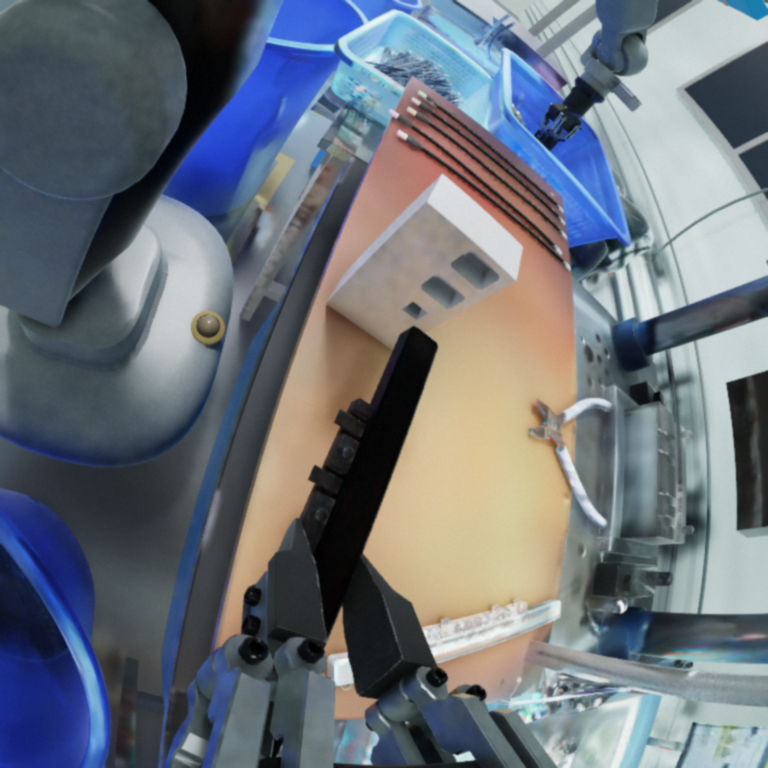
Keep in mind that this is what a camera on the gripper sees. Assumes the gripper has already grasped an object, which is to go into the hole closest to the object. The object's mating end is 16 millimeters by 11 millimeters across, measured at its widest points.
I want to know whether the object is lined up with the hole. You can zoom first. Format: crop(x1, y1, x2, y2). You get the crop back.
crop(330, 230, 530, 430)
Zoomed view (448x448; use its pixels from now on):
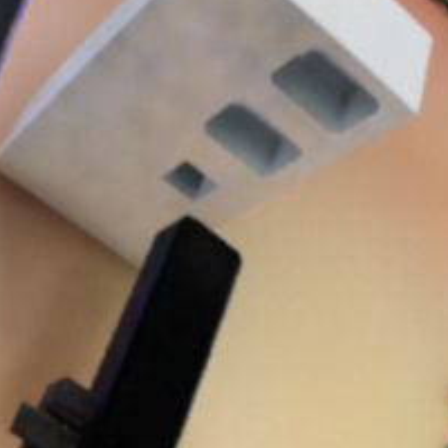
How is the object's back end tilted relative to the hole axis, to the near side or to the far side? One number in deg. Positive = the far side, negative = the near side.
-1
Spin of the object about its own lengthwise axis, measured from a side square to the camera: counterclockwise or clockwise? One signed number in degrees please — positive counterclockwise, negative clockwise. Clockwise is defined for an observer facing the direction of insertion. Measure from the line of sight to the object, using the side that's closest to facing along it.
-26
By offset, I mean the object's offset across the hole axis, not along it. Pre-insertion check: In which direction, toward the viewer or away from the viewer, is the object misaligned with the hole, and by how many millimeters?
Away from the viewer, 3.5 mm
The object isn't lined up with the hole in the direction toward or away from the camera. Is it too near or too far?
Too far
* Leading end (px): (202, 240)
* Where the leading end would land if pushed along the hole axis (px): (239, 147)
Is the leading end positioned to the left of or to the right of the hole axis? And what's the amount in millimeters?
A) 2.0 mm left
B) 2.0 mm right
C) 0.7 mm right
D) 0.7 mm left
A
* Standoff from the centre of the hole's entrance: 27.0 mm
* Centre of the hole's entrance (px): (252, 140)
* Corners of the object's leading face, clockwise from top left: (158, 228), (190, 208), (248, 253), (213, 270)
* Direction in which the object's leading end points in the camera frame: [0.34, -0.81, 0.48]
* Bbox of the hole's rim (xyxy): [198, 97, 306, 179]
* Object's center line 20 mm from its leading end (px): (171, 320)
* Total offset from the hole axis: 4.0 mm
